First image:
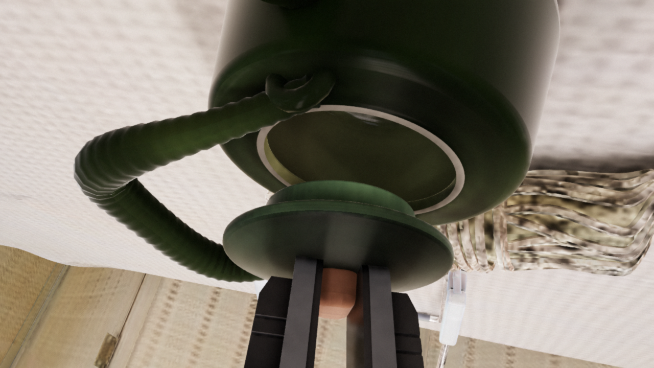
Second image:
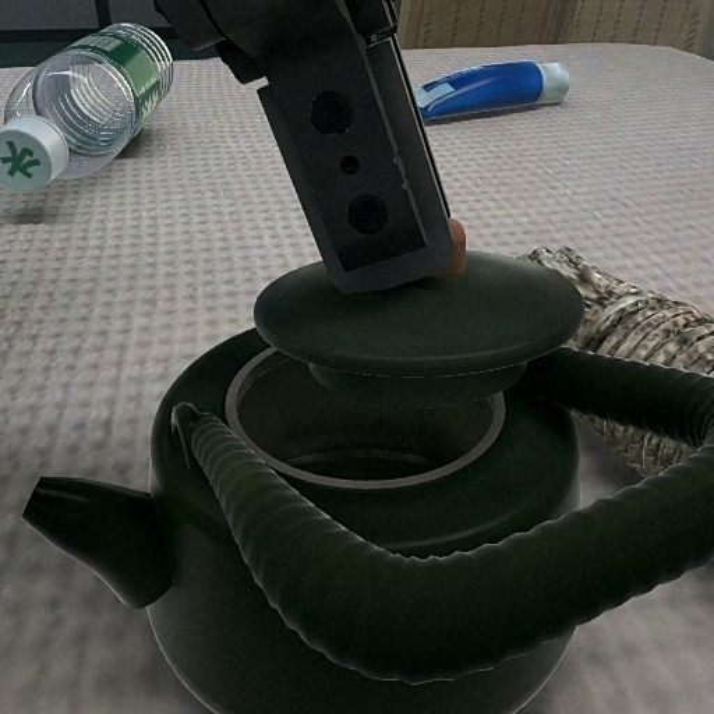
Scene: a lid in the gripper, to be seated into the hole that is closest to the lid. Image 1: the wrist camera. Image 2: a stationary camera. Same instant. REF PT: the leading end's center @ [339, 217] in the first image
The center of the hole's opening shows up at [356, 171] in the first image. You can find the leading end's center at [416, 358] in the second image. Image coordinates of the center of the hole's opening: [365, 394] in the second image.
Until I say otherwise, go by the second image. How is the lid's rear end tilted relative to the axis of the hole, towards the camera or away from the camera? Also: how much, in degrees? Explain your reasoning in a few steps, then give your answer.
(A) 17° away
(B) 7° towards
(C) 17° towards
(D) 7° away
Leading end at [416, 358]
10 mm back along its center line: [416, 310]
If it were straight, that would be at [419, 313]
The difference has a component of 3.3 px away from the camera
At about 2.52 px/mm, that's 3.3 / 2.52 = 1.3 mm
Its rear end leans asin(1.3 / 10) = 7° that way, so its leading end points towards the camera
Final answer: D

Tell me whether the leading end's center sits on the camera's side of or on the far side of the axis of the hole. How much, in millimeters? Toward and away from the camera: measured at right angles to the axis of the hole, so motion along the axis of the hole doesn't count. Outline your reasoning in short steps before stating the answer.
The second image: leading end at [416, 358], hole at [365, 394]
The first image: leading end at [339, 217], hole at [356, 171]
Let g be the gap along the axis, d the offset away from the second image's camera, and s the offset to the right in the second image
s ≈ 10.0 mm
In the second image it looks 7.2 mm out along the axis: 0.82 g + 0.57 d - 0.02 s = 7.2
In the first image it looks -1.9 mm across the axis (right is positive): 1.0 d - 0.04 s = -1.9
Solving: g = 10.1 mm, d = -1.5 mm
Final answer: 1.5 mm to the camera's side

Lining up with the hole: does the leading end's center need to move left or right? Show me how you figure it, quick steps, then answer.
Leading end at [416, 358], hole at [365, 394]
Gap along the axis ≈ 10.2 mm
Pushed straight in, it lands at [414, 401]
Its miss has a component of 49.4 px right
Scale that way ≈ 4.93 px/mm
Offset = 49.4 / 4.93 = 10.0 mm
Final answer: Left

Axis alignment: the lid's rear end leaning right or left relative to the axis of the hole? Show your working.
Leading end at [416, 358]
10 mm back along its center line: [416, 310]
If it were straight, that would be at [419, 313]
The difference has a component of 2.9 px left
At about 5.32 px/mm, that's 2.9 / 5.32 = 0.5 mm
Its rear end leans asin(0.5 / 10) = 3° that way, so its leading end points right
Final answer: Left
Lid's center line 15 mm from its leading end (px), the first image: [335, 267]
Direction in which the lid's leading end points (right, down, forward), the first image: [0.08, -0.87, 0.49]
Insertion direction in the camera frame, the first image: [0.22, -0.87, 0.44]
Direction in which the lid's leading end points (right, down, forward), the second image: [0.04, 0.91, 0.41]
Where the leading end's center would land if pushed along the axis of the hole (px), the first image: [346, 185]
